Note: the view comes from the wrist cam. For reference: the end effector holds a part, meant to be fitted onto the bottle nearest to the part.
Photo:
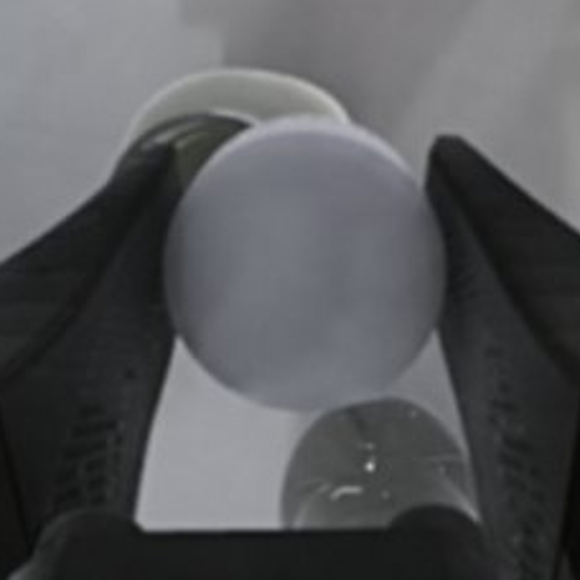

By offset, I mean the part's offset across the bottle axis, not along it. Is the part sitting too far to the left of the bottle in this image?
No
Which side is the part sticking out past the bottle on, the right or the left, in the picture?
right
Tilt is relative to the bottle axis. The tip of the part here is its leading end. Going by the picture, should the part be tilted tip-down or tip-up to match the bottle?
tip-down
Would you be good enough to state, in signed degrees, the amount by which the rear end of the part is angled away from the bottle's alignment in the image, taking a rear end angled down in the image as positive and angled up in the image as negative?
+6°
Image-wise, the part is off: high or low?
Low
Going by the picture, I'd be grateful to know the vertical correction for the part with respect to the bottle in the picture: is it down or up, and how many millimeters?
Up, 3.1 mm
